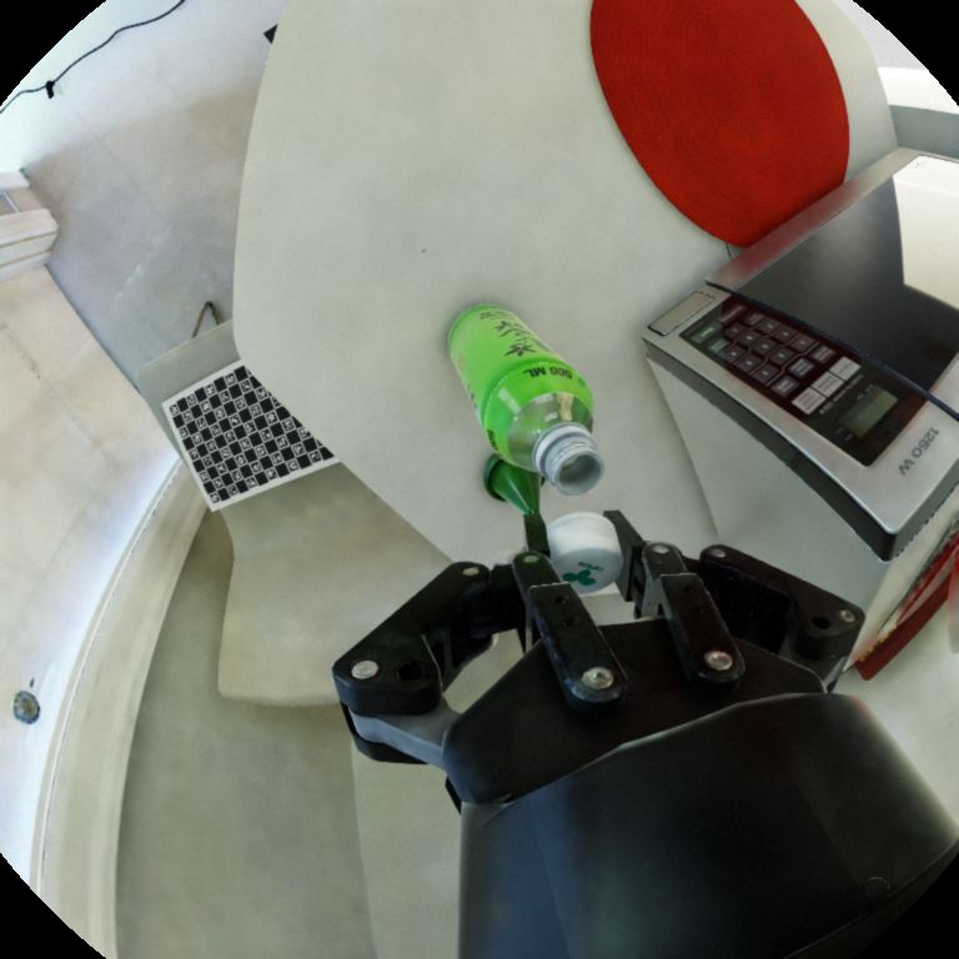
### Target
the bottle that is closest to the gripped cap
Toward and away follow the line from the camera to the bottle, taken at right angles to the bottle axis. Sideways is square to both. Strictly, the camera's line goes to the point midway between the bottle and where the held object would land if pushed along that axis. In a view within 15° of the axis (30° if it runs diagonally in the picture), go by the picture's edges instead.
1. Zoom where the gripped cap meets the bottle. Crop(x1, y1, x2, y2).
crop(440, 400, 630, 590)
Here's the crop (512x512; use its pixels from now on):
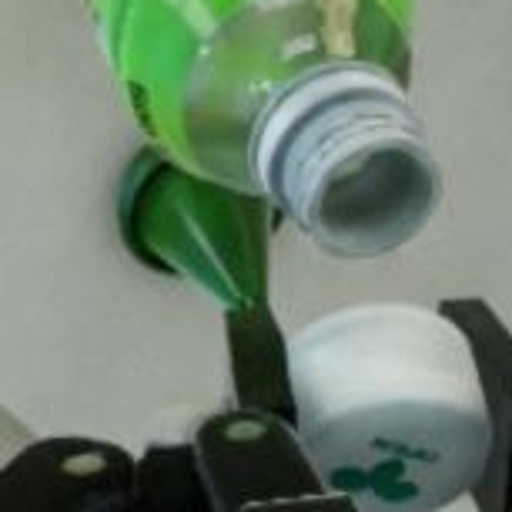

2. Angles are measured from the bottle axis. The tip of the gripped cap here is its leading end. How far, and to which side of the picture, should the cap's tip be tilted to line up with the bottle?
13° to the left

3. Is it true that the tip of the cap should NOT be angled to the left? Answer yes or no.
no
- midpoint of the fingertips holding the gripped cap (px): [353, 363]
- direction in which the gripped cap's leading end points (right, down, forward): [0.01, -0.64, 0.76]
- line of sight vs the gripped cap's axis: 49°
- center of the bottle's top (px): [376, 201]
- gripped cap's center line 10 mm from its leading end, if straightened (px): [396, 423]
